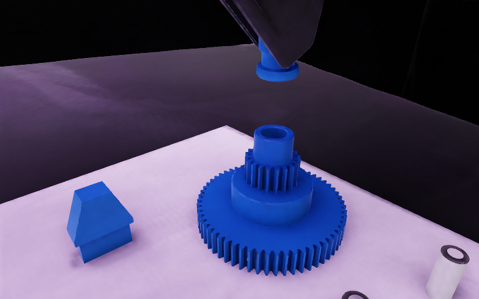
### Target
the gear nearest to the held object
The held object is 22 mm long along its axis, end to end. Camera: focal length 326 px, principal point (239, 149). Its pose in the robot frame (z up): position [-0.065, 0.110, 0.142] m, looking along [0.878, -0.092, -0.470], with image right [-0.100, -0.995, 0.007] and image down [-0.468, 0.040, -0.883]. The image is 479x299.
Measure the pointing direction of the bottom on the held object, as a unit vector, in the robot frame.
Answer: [0.10, -0.04, -0.99]

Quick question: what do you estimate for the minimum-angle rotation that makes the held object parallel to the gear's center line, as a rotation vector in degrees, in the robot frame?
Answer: [2, 6, 0]

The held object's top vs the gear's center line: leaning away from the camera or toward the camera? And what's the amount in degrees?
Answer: Toward, 6°

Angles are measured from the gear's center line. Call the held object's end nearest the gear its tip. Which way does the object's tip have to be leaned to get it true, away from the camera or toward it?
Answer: Toward
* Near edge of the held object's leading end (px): (276, 82)
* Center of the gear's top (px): (274, 132)

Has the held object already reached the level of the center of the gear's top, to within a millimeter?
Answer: No

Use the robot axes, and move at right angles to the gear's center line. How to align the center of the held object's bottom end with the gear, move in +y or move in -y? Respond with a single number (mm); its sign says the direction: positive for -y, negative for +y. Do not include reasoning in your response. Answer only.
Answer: +0.2

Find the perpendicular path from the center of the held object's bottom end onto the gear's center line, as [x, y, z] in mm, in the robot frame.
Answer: [0.0, -0.2, 0.0]
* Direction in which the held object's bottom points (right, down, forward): [0.02, 0.83, 0.56]
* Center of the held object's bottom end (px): (277, 74)
